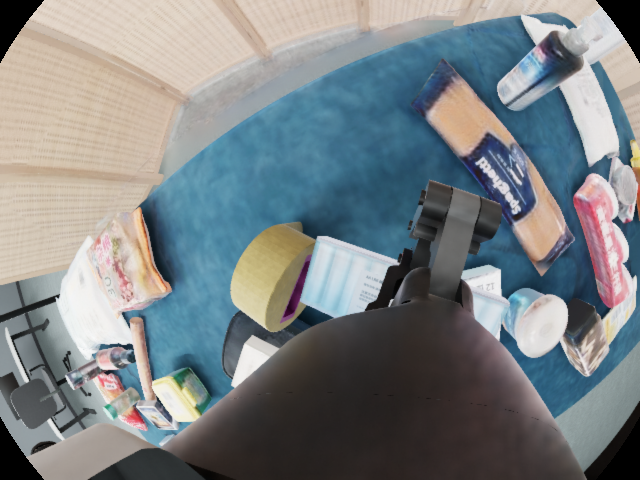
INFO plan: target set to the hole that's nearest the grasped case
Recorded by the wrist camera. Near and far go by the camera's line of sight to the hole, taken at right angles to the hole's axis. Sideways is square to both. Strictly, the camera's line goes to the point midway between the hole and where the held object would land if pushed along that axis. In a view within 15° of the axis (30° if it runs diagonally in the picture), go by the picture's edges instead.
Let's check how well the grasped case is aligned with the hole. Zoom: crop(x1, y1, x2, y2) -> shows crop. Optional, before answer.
crop(210, 100, 470, 360)
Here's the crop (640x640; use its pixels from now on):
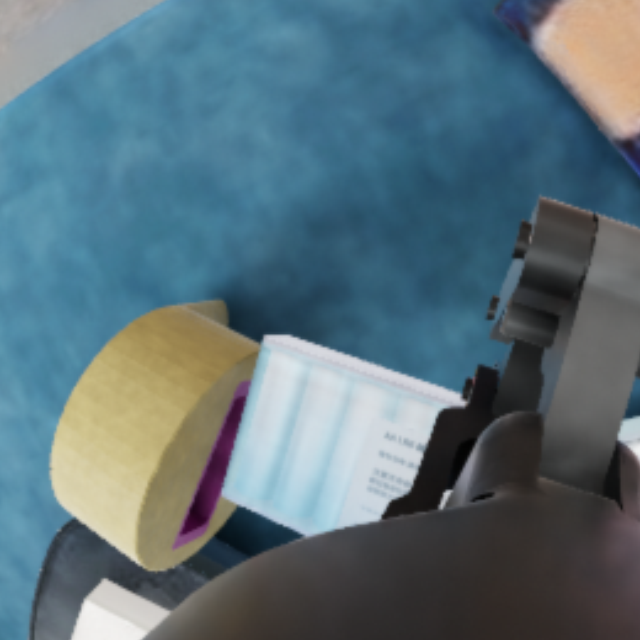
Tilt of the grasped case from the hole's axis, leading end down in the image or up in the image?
down
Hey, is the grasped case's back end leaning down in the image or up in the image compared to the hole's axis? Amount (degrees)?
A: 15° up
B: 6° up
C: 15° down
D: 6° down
B
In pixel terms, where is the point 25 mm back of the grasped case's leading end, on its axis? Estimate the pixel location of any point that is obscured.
(320,443)
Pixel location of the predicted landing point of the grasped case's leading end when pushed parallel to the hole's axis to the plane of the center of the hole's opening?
(218,396)
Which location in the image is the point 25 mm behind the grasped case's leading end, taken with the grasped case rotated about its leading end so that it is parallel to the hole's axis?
(318,451)
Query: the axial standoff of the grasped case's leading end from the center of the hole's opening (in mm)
12.6
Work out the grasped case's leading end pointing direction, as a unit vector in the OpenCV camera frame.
[-0.85, -0.30, 0.42]
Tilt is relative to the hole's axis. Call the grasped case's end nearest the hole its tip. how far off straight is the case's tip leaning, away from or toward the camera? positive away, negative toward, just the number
+5°
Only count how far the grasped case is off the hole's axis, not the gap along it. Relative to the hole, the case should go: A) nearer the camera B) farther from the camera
B
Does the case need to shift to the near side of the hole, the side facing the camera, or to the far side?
far
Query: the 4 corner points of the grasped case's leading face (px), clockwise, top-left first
(261,333), (283,333), (241,485), (217,495)
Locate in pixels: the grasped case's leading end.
(250,414)
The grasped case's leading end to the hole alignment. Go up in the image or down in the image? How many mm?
20.6 mm down
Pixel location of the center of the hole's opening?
(219,465)
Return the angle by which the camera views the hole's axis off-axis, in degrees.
70
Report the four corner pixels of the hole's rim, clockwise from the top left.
(235,397), (261,393), (206,523), (178,537)
